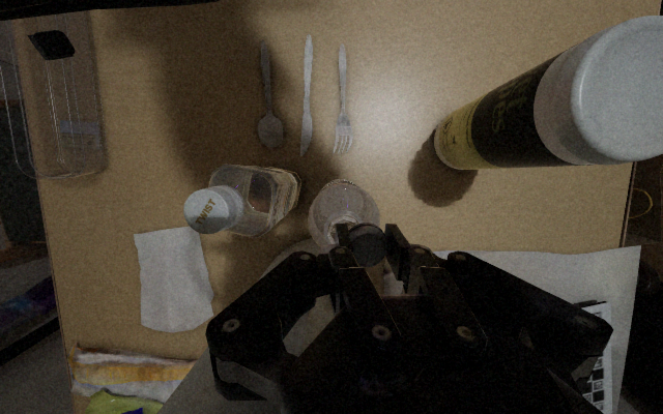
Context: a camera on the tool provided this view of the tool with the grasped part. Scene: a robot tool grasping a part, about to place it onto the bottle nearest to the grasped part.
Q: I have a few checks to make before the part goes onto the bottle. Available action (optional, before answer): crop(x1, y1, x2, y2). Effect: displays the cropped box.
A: crop(310, 180, 430, 300)
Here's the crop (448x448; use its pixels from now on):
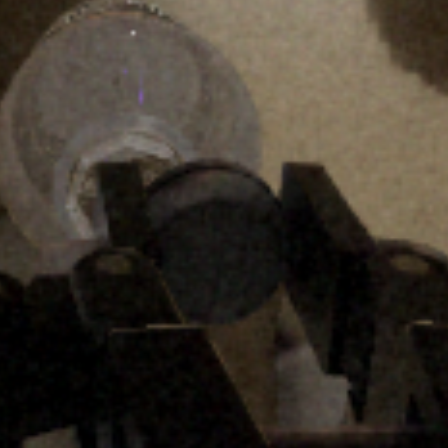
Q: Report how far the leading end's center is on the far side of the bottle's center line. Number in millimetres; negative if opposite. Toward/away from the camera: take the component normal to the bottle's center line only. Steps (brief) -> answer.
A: Leading end at (205, 234), bottle at (130, 202)
Gap along the axis ≈ 5.4 mm
Pushed straight on, it lands at (202, 226)
Its miss has a component of 42.4 px further from the camera
Scale that way ≈ 5.08 px/mm
Offset = 42.4 / 5.08 = 8.3 mm
Answer: +8.3
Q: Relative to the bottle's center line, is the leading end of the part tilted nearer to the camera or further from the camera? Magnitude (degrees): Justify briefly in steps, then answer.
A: If it were straight, the part would be seen about 17° from end-on
It's seen about 28° from end-on
Its rear end leans 28 - 17 = 11° further from the camera, so its leading end points nearer to the camera
Answer: Nearer, 11 degrees
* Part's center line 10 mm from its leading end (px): (215, 259)
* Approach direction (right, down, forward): [0.02, -0.14, 0.99]
